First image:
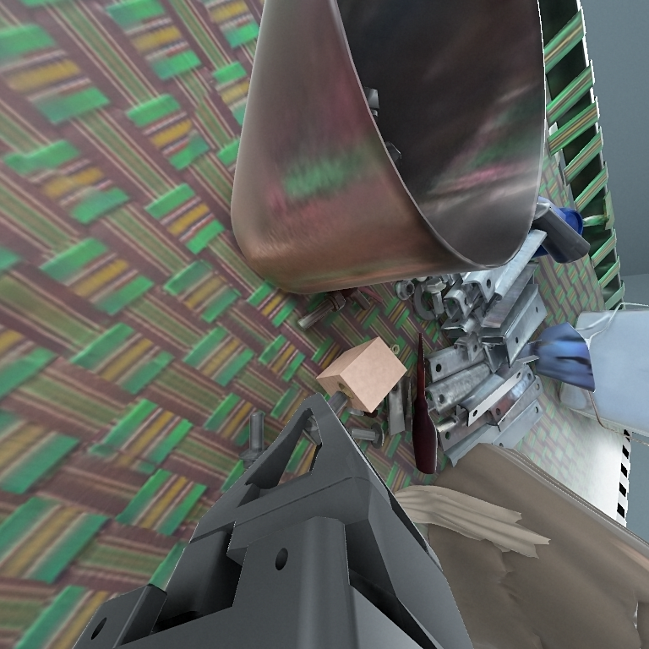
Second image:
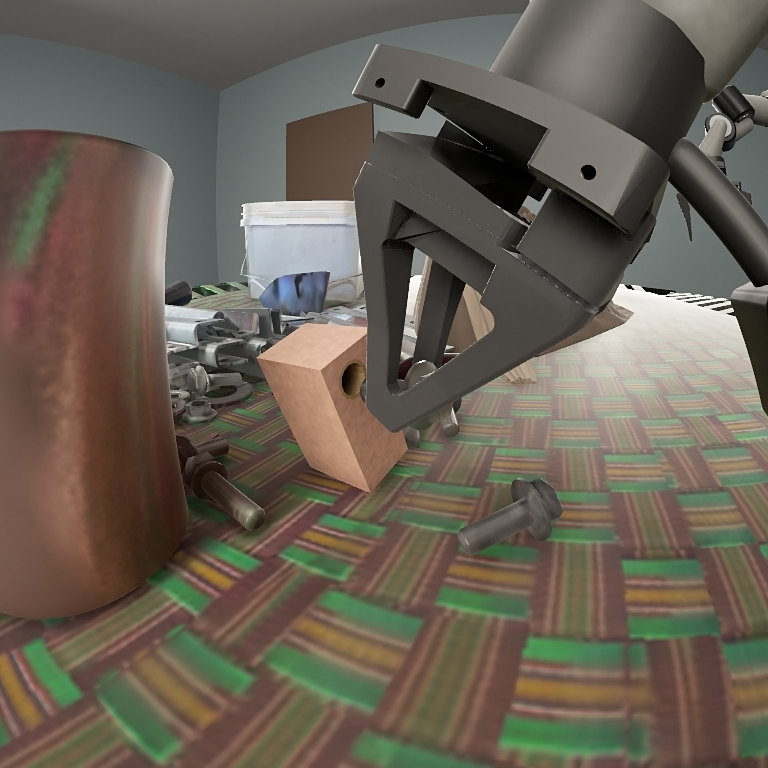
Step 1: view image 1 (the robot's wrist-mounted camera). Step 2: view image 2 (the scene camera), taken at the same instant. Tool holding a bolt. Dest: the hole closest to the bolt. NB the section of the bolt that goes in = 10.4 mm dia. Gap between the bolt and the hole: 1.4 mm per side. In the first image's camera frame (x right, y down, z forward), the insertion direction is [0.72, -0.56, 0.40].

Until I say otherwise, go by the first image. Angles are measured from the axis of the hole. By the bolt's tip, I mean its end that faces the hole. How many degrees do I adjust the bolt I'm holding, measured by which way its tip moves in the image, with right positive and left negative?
3°
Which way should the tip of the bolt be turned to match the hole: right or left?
Right
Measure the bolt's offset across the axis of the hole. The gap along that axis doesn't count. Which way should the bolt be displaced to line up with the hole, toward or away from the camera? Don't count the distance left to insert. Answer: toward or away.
toward
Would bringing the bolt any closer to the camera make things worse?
No
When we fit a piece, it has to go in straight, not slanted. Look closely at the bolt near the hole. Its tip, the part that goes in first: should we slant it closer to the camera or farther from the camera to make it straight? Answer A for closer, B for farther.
A
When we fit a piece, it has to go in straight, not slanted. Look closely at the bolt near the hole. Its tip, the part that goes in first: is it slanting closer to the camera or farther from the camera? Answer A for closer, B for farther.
B
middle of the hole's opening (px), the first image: [345, 390]
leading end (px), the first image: [342, 394]
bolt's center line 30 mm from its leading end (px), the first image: [314, 428]
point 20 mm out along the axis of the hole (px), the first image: [324, 411]
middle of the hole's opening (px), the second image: [353, 379]
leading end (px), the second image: [366, 390]
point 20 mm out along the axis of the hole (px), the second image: [394, 387]
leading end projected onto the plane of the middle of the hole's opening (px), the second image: [363, 389]
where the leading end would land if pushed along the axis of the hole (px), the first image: [344, 393]
